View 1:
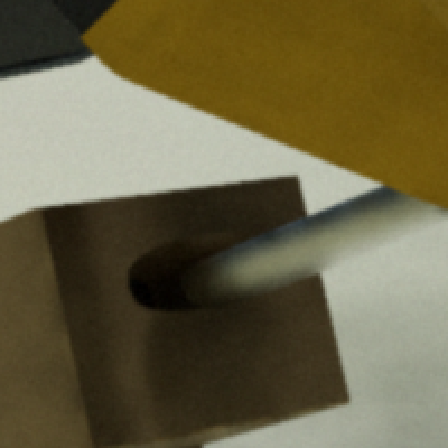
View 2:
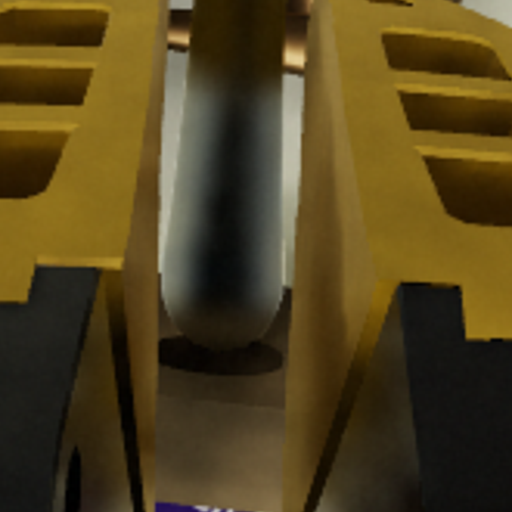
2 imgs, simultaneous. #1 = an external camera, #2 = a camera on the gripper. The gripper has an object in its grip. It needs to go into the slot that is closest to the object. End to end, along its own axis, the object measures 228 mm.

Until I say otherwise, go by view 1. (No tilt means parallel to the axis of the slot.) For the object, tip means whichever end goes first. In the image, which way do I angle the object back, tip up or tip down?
Tip up
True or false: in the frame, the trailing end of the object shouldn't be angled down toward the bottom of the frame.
False
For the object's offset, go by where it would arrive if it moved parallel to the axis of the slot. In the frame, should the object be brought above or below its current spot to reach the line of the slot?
Above
